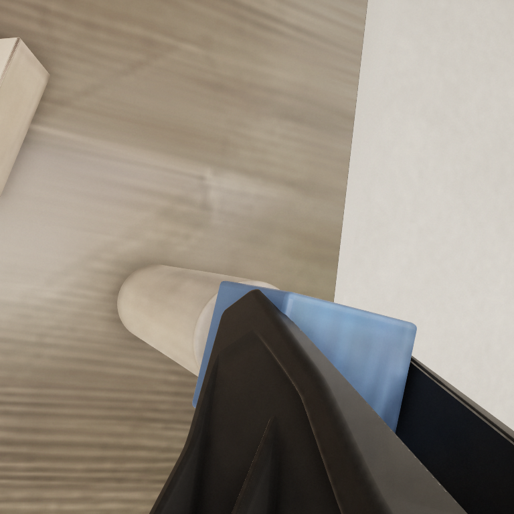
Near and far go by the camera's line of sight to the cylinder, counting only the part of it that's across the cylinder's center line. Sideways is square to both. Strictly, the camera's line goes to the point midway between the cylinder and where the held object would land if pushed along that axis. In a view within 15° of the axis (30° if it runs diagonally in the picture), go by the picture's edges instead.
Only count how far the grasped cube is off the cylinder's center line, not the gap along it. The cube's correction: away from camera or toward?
Away from the camera.

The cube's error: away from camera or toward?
Toward the camera.

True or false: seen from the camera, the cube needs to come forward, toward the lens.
False

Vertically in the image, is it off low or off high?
Low

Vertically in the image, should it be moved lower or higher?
Higher
